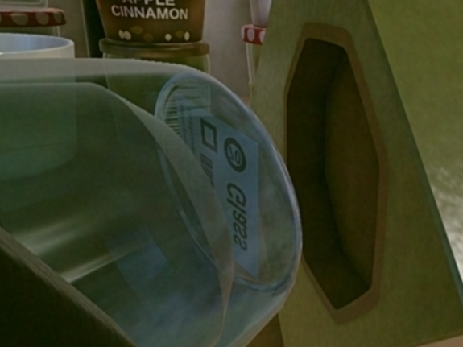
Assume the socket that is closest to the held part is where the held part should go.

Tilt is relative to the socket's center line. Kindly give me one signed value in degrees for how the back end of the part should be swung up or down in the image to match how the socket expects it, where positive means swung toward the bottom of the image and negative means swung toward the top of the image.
-17°
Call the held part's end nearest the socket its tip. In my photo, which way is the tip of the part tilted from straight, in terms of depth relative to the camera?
Away from the camera
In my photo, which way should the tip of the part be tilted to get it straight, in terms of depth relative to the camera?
Toward the camera
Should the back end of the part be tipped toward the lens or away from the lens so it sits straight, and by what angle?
Away from the lens, 22°
